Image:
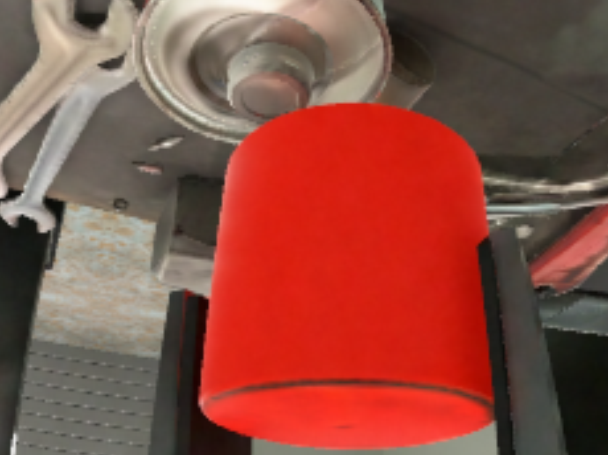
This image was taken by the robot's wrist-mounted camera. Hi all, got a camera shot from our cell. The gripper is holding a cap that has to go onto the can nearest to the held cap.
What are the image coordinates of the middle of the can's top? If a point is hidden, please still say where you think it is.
[269, 99]
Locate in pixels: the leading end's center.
[354, 190]
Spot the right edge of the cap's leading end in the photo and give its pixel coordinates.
[478, 195]
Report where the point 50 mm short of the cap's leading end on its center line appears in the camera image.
[352, 416]
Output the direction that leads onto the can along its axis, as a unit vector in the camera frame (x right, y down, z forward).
[-0.03, -0.83, 0.56]
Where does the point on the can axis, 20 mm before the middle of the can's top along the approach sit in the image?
[266, 160]
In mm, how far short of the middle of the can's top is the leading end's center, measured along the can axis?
32.1 mm
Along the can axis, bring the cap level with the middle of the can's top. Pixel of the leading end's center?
[347, 85]
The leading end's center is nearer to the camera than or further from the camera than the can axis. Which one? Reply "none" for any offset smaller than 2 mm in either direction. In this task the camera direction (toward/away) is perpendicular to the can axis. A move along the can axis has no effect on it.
nearer
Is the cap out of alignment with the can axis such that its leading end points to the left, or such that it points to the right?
right
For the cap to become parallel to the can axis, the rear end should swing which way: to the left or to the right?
right
